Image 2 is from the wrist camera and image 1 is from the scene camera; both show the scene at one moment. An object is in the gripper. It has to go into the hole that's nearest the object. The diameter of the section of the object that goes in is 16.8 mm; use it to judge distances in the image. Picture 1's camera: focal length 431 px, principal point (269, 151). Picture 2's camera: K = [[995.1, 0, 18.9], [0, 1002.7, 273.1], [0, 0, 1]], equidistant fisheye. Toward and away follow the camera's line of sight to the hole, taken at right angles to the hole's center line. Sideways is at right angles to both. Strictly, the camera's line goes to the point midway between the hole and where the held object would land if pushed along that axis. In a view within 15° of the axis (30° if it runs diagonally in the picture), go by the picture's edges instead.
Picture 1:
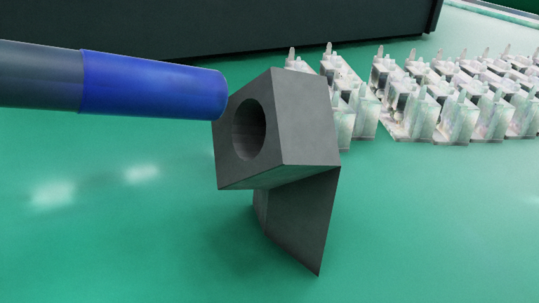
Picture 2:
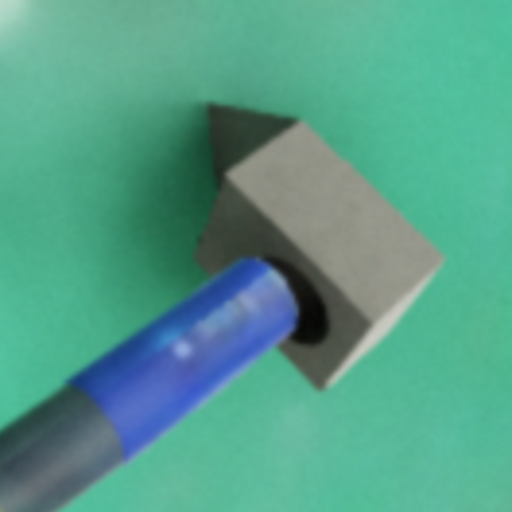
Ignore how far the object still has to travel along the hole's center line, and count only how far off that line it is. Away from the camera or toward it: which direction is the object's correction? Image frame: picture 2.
Away from the camera.
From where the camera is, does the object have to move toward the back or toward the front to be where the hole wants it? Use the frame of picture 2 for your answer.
back
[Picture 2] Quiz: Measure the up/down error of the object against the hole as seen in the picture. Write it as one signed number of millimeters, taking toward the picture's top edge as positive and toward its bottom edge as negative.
+4 mm
